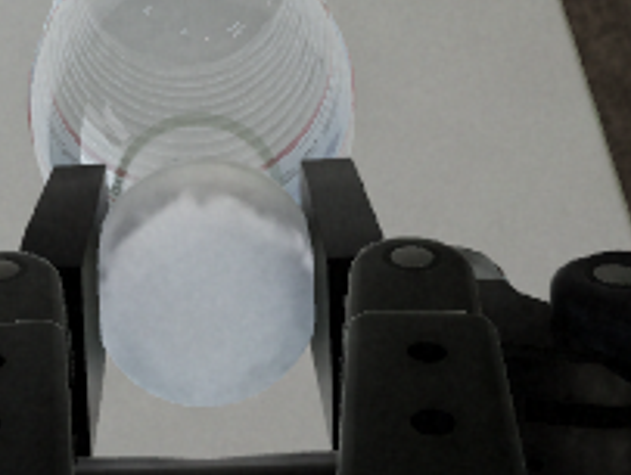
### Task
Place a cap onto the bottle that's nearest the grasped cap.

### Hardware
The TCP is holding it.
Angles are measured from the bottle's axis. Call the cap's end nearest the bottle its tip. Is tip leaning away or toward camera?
away

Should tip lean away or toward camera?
toward

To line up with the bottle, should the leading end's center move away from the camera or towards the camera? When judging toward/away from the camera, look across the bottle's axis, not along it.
away

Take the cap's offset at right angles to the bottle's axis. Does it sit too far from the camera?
No.
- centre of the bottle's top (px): [199, 225]
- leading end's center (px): [205, 263]
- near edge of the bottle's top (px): [194, 153]
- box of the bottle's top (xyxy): [124, 153, 273, 295]
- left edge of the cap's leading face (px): [94, 271]
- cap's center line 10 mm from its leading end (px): [206, 296]
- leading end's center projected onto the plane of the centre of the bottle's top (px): [199, 182]
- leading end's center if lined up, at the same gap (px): [204, 312]
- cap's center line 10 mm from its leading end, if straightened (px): [207, 301]
